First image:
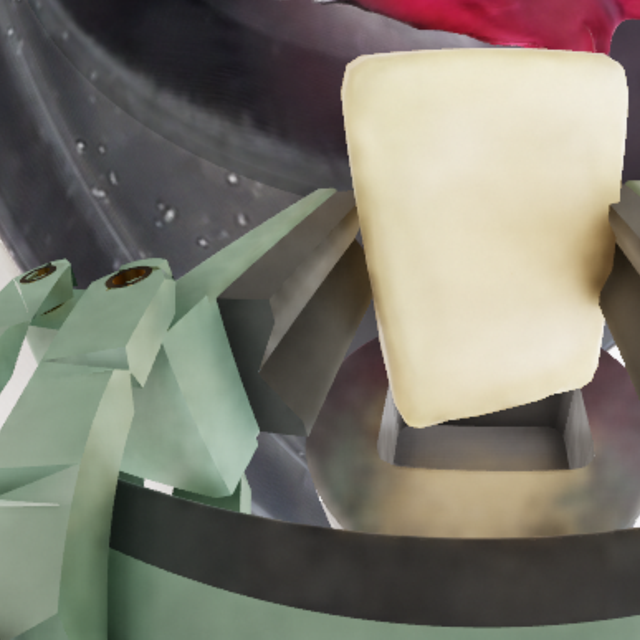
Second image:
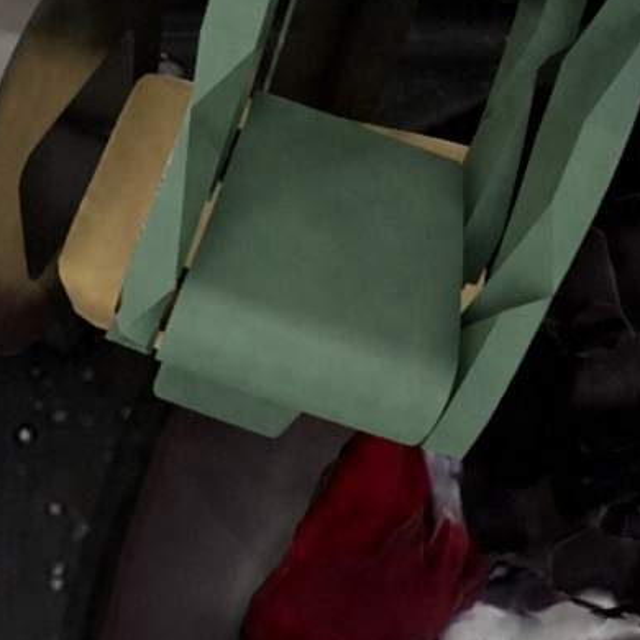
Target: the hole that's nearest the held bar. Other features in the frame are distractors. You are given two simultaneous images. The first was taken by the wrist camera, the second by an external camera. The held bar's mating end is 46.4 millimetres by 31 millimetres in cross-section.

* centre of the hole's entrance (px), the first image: (485, 415)
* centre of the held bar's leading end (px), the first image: (486, 373)
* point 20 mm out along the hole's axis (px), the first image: (490, 349)
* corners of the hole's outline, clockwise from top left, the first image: (393, 365), (575, 368), (599, 468), (371, 465)
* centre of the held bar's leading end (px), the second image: (102, 194)
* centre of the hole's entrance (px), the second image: (84, 151)
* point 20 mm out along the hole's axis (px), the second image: (184, 183)
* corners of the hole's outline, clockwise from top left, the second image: (135, 18), (130, 138), (29, 293), (15, 170)
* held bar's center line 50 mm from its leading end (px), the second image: (352, 266)
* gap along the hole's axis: 3.9 mm
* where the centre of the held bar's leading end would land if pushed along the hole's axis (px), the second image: (84, 188)
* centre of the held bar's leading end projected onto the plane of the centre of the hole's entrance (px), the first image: (485, 385)
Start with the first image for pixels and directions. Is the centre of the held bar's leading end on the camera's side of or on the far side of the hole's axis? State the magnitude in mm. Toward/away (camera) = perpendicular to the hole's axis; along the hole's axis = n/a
far side, 9.9 mm
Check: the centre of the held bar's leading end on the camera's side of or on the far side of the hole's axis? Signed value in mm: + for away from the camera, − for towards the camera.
9.9
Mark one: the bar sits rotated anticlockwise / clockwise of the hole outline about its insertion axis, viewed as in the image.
anticlockwise
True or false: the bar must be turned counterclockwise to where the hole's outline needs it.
False
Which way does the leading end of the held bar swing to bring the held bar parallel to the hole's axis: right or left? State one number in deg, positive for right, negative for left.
-3.0
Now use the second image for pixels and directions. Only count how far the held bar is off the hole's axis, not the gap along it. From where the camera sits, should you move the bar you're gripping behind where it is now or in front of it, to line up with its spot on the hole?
In front
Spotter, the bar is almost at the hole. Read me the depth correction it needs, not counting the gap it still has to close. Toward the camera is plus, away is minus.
+7.3 mm
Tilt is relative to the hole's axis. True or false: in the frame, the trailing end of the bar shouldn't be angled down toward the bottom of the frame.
False
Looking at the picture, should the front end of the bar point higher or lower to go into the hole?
higher
